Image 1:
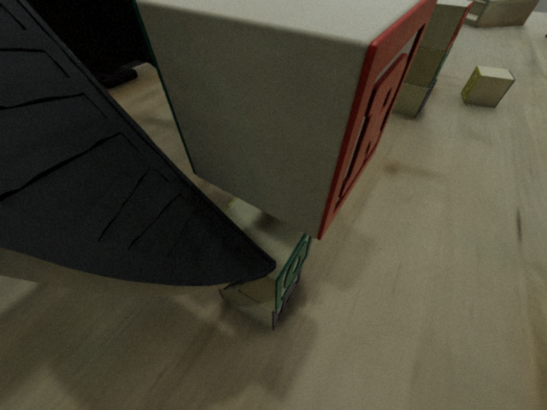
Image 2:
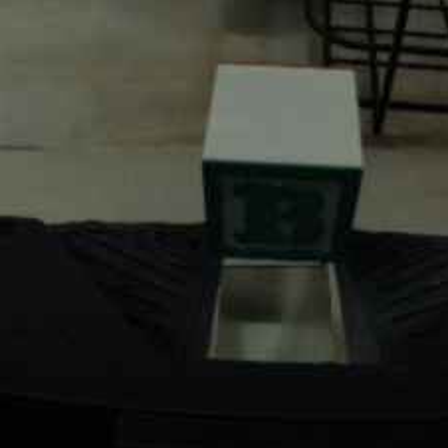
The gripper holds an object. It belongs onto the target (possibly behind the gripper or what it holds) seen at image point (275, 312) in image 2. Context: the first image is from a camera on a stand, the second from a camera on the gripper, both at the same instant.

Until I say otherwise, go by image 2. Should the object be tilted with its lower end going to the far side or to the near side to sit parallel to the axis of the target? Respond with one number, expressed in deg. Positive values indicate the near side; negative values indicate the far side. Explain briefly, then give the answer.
If it were straight, the object would be seen about 40° from end-on
It's seen about 40° from end-on
Its rear end leans 40 - 40 = 0°
So: 0

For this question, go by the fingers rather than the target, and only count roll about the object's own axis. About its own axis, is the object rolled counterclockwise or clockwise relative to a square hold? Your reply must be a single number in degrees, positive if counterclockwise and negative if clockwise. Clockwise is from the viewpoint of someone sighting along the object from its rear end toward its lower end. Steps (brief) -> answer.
Across its lower end, its midline runs from (214, 203) to (342, 210)
Square in the fingers, that would run from (214, 204) to (342, 209)
So it's rolled about 1° clockwise
So: -1

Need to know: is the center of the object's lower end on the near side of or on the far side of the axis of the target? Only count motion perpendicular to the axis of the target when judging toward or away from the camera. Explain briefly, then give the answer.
Image 2: lower end at (278, 207), target at (275, 312)
Image 1: lower end at (288, 163), target at (260, 224)
Let g be the gap along the axis, d the offset away from image 2's camera, and s the offset to the right in image 2
s ≈ 0.4 mm
In image 2 it looks 23.8 mm out along the axis: 0.51 g + 0.86 d = 23.8
In image 1 it looks 13.3 mm out along the axis: 0.59 g - 0.5 d - 0.64 s = 13.3
Solving: g = 30.9 mm, d = 9.3 mm
So: Far side

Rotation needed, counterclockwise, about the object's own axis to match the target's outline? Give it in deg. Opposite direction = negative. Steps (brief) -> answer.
Across its lower end, its midline runs from (214, 203) to (342, 210)
Matched to the target, that would run from (214, 206) to (342, 207)
So it's rolled about 3° clockwise
So: 3

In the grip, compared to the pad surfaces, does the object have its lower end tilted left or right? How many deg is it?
0°

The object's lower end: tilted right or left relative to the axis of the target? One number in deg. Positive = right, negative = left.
-1
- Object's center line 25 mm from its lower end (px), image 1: (296, 28)
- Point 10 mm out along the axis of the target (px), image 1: (259, 205)
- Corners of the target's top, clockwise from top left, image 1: (248, 182), (318, 213), (277, 282), (196, 236)
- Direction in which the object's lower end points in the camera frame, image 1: [0.00, 0.63, 0.77]
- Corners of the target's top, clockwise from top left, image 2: (219, 264), (328, 263), (336, 364), (215, 365)
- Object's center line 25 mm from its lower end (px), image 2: (283, 125)
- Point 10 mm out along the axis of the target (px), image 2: (275, 292)
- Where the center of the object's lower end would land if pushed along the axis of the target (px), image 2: (277, 281)
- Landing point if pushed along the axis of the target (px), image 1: (283, 238)

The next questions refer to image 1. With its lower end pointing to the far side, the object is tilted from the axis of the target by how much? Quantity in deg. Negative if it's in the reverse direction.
2

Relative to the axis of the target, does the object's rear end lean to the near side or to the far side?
Near side
